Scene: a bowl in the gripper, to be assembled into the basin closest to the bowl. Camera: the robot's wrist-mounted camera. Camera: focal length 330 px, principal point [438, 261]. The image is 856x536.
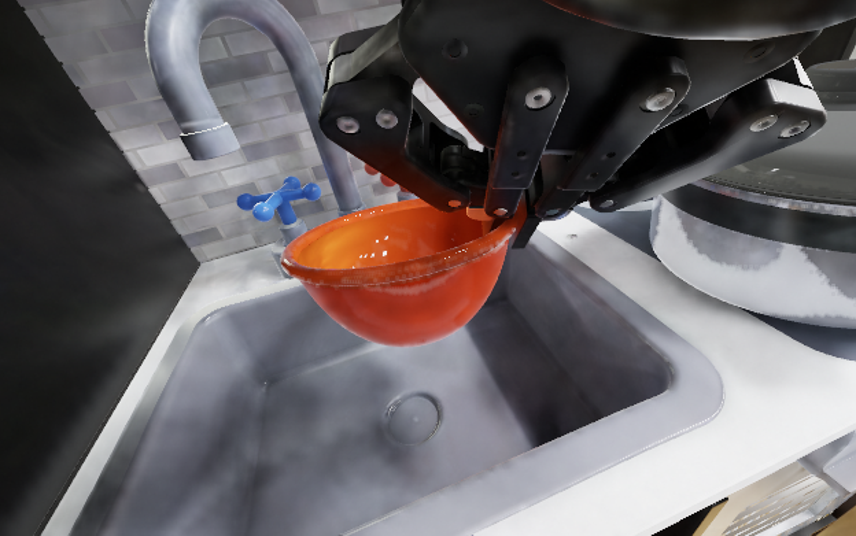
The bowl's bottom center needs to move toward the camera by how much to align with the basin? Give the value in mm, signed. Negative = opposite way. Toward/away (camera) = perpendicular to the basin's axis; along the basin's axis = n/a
0.8

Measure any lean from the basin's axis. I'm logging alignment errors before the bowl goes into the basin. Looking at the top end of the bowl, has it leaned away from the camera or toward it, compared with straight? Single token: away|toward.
away

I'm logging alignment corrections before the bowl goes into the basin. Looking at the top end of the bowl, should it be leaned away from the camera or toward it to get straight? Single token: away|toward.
toward

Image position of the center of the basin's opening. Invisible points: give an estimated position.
[382, 338]

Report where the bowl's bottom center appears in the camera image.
[419, 315]

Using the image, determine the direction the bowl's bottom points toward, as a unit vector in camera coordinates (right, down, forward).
[0.15, 0.91, 0.38]

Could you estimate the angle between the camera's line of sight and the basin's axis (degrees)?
47°

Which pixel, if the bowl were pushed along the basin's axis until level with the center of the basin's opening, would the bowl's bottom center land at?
[421, 323]

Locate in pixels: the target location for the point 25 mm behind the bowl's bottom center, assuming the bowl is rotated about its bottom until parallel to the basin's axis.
[409, 279]

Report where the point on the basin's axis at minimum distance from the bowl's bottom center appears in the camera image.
[379, 330]

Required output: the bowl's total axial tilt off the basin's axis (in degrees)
11°
